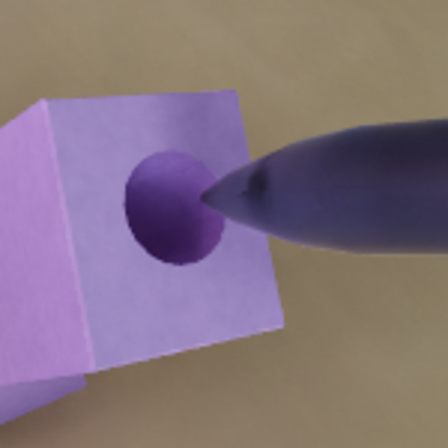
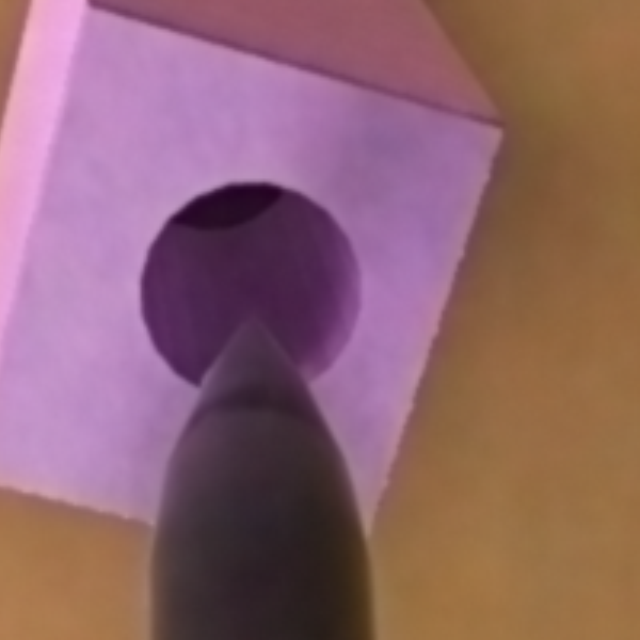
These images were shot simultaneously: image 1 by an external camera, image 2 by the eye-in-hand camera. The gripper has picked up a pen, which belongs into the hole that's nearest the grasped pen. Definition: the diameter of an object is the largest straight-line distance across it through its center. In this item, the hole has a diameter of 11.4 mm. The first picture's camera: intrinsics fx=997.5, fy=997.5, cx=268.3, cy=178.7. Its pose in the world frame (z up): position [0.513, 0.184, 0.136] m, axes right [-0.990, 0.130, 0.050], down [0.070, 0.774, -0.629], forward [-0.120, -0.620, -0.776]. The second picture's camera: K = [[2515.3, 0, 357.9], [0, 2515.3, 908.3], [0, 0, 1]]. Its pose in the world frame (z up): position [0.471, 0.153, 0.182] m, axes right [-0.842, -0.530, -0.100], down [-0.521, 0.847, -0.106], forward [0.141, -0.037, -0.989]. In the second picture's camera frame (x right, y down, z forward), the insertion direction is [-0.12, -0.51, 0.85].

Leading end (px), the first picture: (206, 197)
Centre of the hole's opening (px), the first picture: (176, 207)
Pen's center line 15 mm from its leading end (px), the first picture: (306, 193)
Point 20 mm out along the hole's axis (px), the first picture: (297, 160)
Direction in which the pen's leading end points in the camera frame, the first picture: [-0.58, 0.04, 0.81]
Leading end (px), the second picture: (252, 334)
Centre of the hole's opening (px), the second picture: (251, 294)
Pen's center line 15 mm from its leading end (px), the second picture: (257, 490)
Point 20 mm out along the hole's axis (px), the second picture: (286, 428)
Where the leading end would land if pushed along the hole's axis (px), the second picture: (242, 296)
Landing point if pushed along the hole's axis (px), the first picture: (173, 210)
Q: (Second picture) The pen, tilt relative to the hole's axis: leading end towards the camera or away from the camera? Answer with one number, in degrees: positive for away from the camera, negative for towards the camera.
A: -8
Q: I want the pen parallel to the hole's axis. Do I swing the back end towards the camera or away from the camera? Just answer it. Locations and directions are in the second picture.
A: Towards
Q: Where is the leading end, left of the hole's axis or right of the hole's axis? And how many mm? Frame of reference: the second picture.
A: 0.5 mm left
